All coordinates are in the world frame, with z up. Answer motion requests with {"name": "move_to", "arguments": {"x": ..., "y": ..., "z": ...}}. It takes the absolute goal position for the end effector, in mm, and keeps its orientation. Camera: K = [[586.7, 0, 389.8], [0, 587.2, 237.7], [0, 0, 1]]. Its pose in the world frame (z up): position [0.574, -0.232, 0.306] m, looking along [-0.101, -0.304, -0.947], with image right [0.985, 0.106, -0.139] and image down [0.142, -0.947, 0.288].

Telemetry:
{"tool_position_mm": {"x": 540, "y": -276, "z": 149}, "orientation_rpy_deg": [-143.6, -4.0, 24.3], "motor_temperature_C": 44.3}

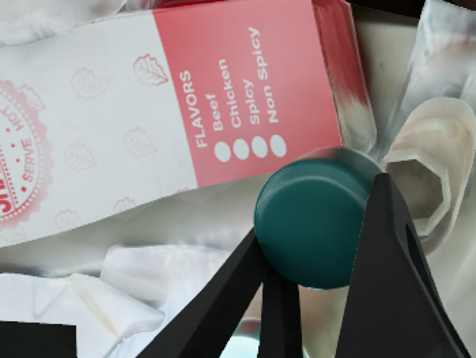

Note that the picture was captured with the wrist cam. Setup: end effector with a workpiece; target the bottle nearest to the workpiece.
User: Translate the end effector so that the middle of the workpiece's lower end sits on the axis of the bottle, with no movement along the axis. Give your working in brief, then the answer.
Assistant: Now at {"x": 540, "y": -276, "z": 149}
Move by {"x": 17, "y": -2, "z": 0}
x: 540 + 17 = 557
y: -276 - 2 = -278
z: 149 + 0 = 149
So: {"name": "move_to", "arguments": {"x": 557, "y": -278, "z": 149}}
